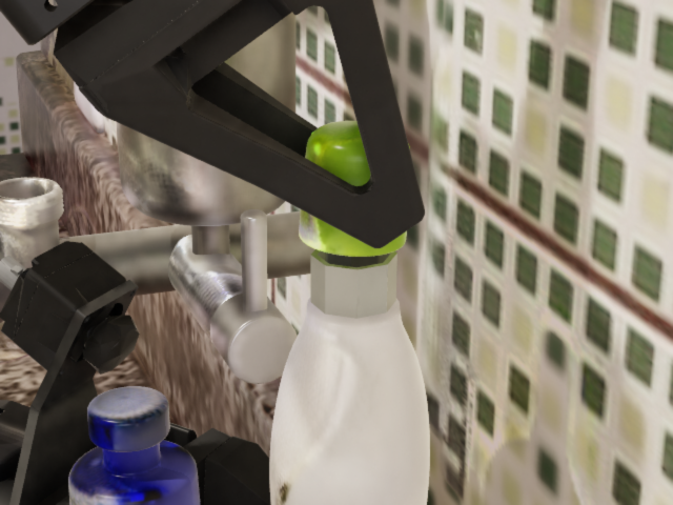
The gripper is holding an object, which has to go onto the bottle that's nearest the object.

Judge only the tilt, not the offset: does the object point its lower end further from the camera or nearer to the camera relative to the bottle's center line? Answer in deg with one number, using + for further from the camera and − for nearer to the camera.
-1

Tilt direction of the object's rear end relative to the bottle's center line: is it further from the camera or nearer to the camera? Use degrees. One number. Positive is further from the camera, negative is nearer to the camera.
+1

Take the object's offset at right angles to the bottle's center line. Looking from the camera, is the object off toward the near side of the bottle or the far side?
Far side

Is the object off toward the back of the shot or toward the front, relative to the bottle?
Toward the back

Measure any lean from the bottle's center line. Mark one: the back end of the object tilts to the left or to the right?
right

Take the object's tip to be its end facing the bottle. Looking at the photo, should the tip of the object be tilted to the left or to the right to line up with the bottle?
To the right.
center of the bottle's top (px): (354, 253)
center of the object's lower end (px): (352, 239)
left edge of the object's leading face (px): (298, 235)
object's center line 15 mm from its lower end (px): (356, 181)
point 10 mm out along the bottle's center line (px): (354, 215)
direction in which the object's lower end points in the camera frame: [-0.07, 0.93, 0.35]
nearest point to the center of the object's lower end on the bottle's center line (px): (354, 241)
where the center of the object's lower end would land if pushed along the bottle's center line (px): (352, 251)
